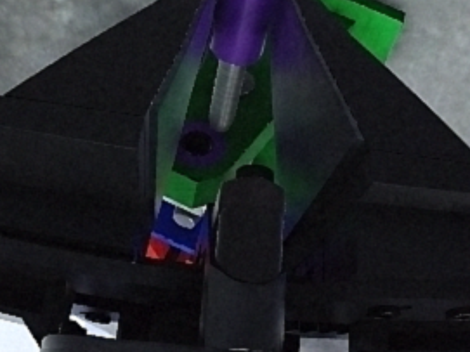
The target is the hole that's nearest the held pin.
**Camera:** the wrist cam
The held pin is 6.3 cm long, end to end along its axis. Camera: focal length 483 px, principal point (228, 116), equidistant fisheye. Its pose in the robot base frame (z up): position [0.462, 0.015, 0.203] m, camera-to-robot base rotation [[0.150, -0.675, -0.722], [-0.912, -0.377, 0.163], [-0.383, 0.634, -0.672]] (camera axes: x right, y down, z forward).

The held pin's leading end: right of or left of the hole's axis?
right

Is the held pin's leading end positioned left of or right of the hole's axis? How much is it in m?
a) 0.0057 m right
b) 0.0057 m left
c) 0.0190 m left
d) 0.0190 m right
a

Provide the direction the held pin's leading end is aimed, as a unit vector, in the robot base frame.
[-1.00, -0.02, 0.09]

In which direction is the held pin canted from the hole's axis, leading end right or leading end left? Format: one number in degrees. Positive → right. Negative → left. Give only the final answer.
0

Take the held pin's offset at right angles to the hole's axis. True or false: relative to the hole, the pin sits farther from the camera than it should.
True

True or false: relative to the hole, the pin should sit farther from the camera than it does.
False

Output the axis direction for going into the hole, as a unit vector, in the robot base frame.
[-1.00, 0.00, 0.01]

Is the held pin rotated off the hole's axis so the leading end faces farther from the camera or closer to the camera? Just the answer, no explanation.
closer

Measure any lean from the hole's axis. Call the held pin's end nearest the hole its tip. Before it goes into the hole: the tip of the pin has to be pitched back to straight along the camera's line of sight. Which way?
Away from the lens

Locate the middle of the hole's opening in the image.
(197, 143)

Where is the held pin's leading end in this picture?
(219, 126)

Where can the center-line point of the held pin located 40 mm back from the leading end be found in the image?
(242, 17)

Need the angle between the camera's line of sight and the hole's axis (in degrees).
40°

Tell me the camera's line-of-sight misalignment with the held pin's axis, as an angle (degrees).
48°

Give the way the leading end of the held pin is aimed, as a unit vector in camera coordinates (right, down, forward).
[-0.17, 0.74, 0.66]

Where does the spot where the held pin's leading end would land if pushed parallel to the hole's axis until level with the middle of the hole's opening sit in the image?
(218, 130)

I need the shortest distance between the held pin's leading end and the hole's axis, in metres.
0.0091 m
